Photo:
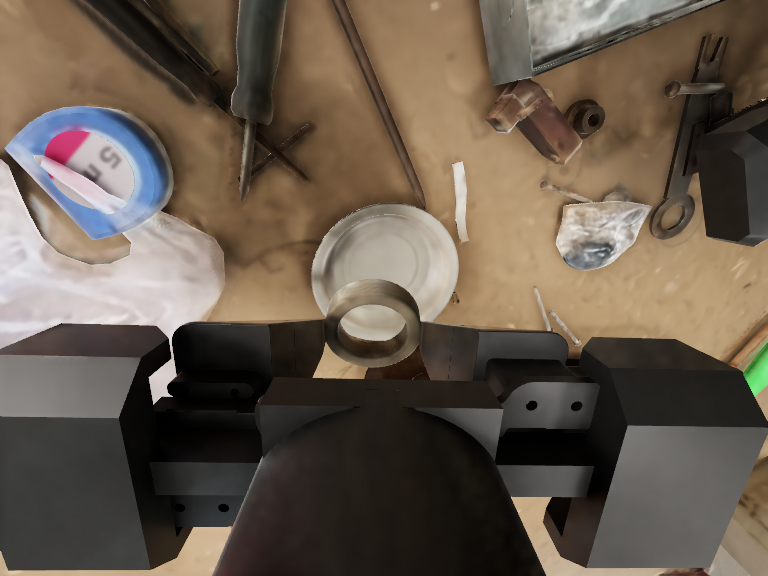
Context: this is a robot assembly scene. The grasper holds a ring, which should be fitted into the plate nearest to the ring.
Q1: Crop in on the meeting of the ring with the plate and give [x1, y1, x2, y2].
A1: [190, 150, 510, 470]
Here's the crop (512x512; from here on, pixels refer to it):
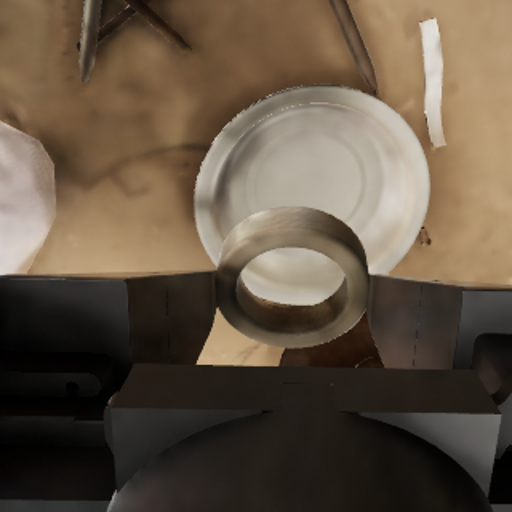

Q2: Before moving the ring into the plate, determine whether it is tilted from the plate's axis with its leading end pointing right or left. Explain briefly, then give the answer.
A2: Leading end at (293, 267)
10 mm back along its center line: (292, 286)
If it were straight, that would be at (297, 283)
The difference has a component of 6.2 px left
At about 3.15 px/mm, that's 6.2 / 3.15 = 2.0 mm
Its tail end leans asin(2.0 / 10) = 12° that way, so its leading end points right
Final answer: Right

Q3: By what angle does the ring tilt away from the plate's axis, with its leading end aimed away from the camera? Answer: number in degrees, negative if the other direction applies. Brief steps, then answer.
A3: Leading end at (293, 267)
10 mm back along its center line: (292, 286)
If it were straight, that would be at (297, 283)
The difference has a component of 1.8 px farther from the camera
At about 2.62 px/mm, that's 1.8 / 2.62 = 0.7 mm
Its tail end leans asin(0.7 / 10) = 4° that way, so its leading end points closer to the camera
Final answer: -4

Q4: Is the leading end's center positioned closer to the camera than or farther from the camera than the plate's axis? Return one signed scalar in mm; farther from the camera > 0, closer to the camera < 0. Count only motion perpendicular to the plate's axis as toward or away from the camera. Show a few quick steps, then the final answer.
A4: Leading end at (293, 267), plate at (316, 206)
Gap along the axis ≈ 55.9 mm
Pushed straight in, it lands at (272, 199)
Its miss has a component of 21.8 px closer to the camera
Scale that way ≈ 2.08 px/mm
Offset = 21.8 / 2.08 = 10.5 mm
Final answer: -10.5

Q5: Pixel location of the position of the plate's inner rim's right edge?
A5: (420, 166)

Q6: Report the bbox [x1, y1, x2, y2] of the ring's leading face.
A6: [219, 204, 366, 320]

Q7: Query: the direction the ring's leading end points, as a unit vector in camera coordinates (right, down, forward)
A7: [-0.02, -0.55, 0.83]
